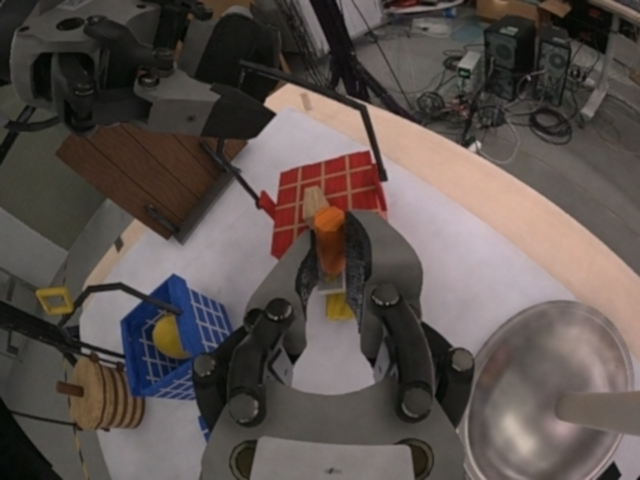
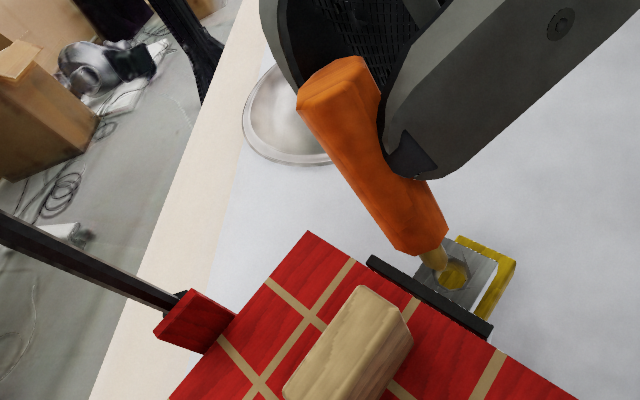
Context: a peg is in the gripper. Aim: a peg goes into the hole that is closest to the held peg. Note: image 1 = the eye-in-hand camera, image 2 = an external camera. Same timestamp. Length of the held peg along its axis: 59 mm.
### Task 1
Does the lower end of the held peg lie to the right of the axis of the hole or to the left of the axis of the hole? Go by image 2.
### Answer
left
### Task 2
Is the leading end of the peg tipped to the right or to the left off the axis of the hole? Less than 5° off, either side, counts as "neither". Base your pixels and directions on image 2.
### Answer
right
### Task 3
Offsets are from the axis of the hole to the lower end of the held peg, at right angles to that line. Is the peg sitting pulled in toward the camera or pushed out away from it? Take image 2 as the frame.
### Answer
Pushed out away from the camera, 1.7 mm.
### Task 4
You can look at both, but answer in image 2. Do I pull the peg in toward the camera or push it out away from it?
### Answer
Pull it in toward the camera, 1.7 mm.
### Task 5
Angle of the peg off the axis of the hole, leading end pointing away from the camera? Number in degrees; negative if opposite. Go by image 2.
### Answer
-9
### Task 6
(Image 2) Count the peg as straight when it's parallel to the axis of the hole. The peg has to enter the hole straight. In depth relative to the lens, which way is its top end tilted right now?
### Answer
Away from the lens
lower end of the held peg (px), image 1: (334, 274)
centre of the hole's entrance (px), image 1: (330, 275)
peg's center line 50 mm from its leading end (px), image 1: (330, 229)
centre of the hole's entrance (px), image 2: (451, 274)
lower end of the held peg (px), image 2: (440, 266)
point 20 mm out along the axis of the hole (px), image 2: (447, 237)
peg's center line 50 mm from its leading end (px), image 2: (351, 120)
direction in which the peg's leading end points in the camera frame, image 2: [0.52, 0.63, 0.57]
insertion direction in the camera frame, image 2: [0.33, 0.56, 0.76]
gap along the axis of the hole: 1.2 mm
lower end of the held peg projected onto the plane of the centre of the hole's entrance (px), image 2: (440, 268)
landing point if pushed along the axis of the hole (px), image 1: (334, 275)
